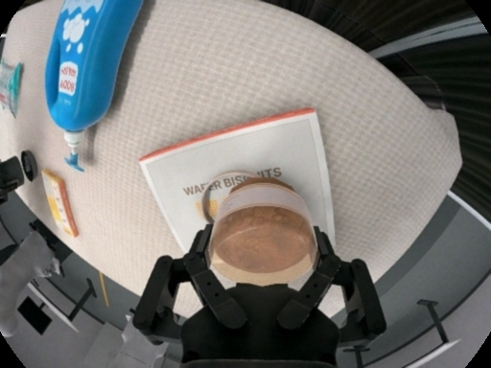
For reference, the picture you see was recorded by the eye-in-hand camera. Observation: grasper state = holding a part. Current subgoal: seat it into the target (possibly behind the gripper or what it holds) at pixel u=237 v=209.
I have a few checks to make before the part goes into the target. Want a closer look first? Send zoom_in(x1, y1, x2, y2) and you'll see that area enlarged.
zoom_in(100, 80, 340, 320)
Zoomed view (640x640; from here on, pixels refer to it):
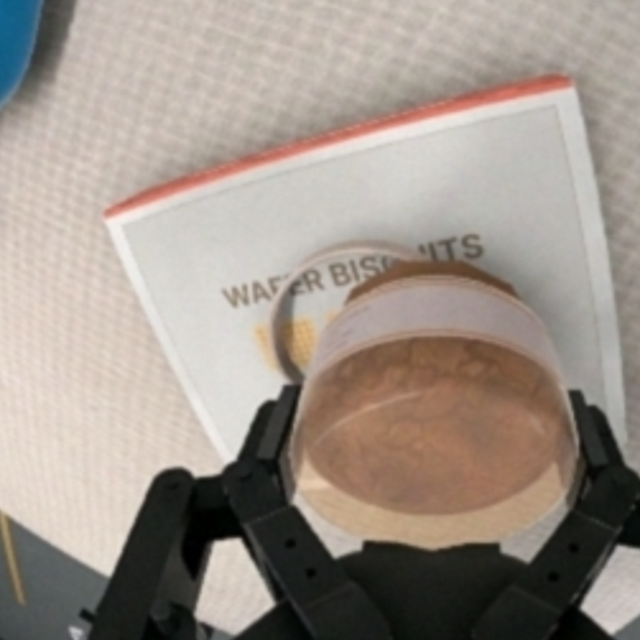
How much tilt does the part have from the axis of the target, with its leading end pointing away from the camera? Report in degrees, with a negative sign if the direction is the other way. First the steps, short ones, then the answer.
Leading end at (433, 348)
50 mm back along its center line: (433, 455)
If it were straight, that would be at (425, 439)
The difference has a component of 16.3 px away from the camera
At about 2.52 px/mm, that's 16.3 / 2.52 = 6.5 mm
Its back end leans asin(6.5 / 50) = 7° that way, so its leading end points toward the camera
Answer: -7
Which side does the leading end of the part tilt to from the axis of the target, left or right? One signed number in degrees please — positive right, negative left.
-4
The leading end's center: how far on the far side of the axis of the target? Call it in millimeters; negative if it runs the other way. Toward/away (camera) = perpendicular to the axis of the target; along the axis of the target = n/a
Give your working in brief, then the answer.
Leading end at (433, 348), target at (367, 347)
Gap along the axis ≈ 8.9 mm
Pushed straight in, it lands at (434, 336)
Its miss has a component of 23.2 px toward the camera
Scale that way ≈ 2.21 px/mm
Offset = 23.2 / 2.21 = 10.5 mm
Answer: -10.5
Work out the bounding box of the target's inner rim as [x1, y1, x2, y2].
[272, 256, 465, 422]
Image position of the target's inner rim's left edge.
(272, 327)
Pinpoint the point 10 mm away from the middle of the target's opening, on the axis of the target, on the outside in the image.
(363, 360)
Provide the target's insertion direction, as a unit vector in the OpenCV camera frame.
[0.12, -0.41, 0.91]
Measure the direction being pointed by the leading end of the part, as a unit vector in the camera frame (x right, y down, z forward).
[0.06, -0.53, 0.84]
